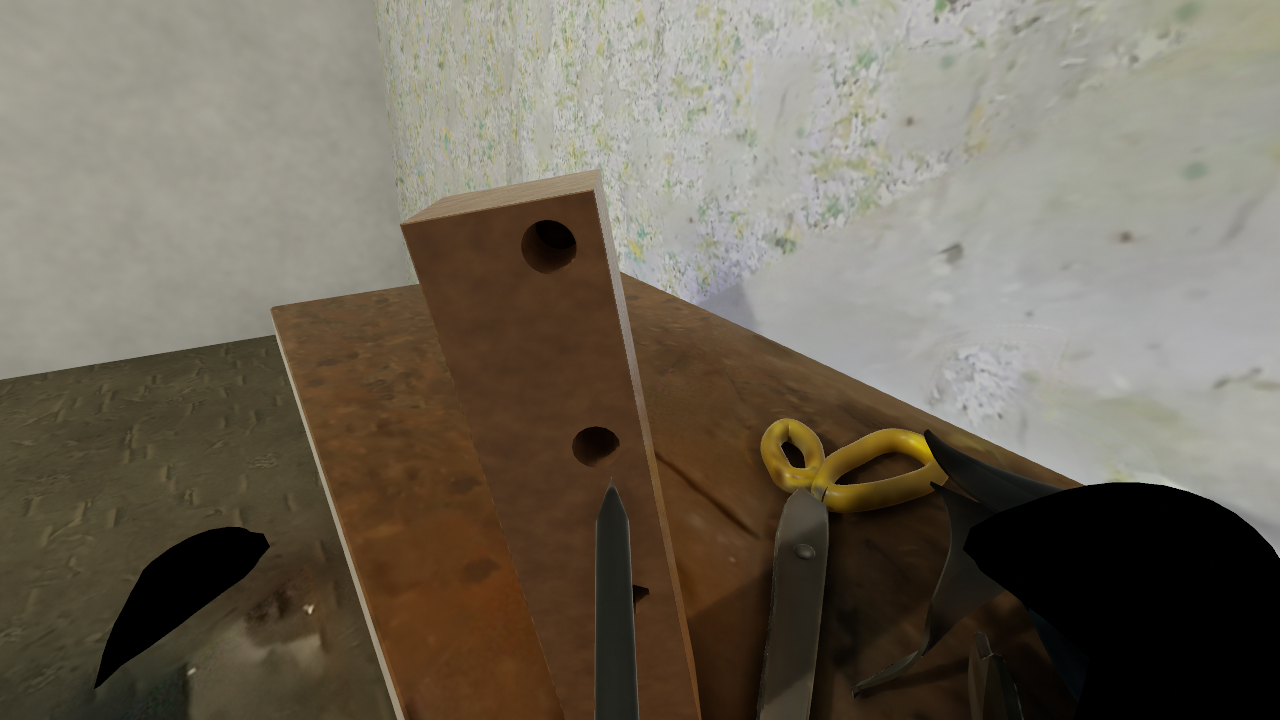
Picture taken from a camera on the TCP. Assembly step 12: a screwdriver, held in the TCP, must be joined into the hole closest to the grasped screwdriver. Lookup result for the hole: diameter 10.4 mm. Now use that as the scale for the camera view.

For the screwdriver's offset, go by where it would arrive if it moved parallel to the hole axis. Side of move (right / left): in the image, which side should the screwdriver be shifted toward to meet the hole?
Left
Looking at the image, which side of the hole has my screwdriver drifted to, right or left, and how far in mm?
Right, 3.5 mm
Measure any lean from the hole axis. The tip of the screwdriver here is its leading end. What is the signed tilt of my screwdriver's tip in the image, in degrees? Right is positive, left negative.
-3°
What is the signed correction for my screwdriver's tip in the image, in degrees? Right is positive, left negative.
3°
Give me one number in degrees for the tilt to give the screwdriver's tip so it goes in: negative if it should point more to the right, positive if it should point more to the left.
-3°
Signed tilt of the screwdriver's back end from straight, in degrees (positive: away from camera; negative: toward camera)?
+8°
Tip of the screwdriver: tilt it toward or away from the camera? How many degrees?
Away, 8°
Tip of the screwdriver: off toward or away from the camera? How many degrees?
Toward, 8°
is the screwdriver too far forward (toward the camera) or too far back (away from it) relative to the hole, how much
too far forward, 1.8 mm
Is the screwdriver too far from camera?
No
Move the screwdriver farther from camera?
Yes
